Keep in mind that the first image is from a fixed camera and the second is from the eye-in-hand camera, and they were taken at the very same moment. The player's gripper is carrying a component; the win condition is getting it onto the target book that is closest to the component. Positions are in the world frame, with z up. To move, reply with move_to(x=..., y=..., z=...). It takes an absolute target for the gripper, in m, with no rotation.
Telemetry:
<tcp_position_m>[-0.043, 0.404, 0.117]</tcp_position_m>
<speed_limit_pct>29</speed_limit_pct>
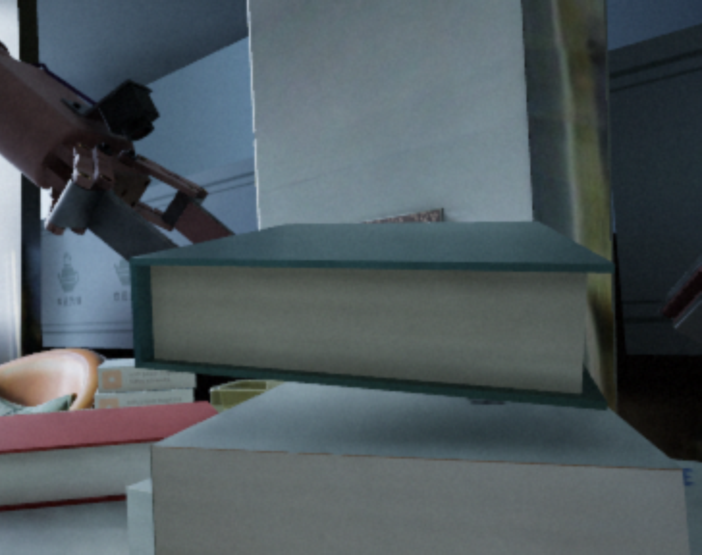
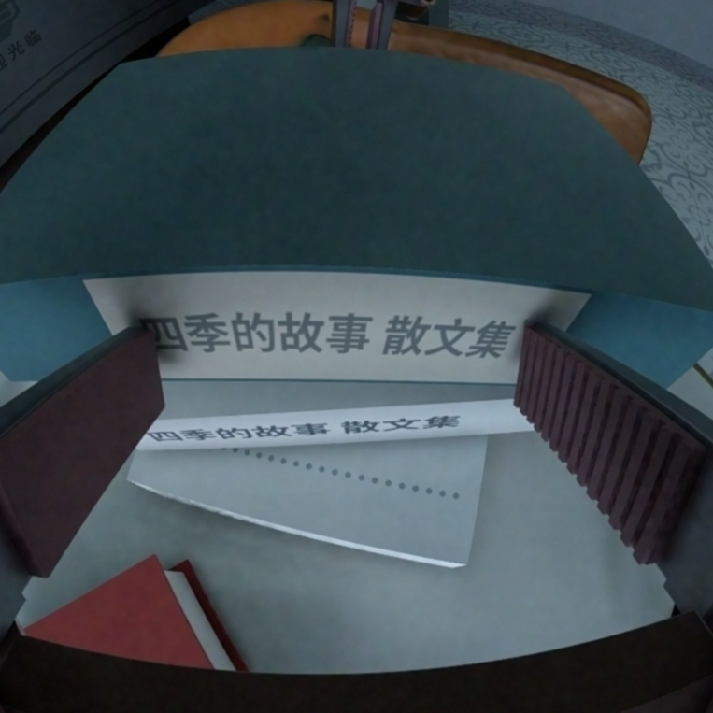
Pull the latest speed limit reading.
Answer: 29%
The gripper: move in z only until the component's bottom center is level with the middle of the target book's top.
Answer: move_to(x=-0.043, y=0.404, z=0.080)
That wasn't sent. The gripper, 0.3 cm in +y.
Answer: move_to(x=-0.043, y=0.407, z=0.117)
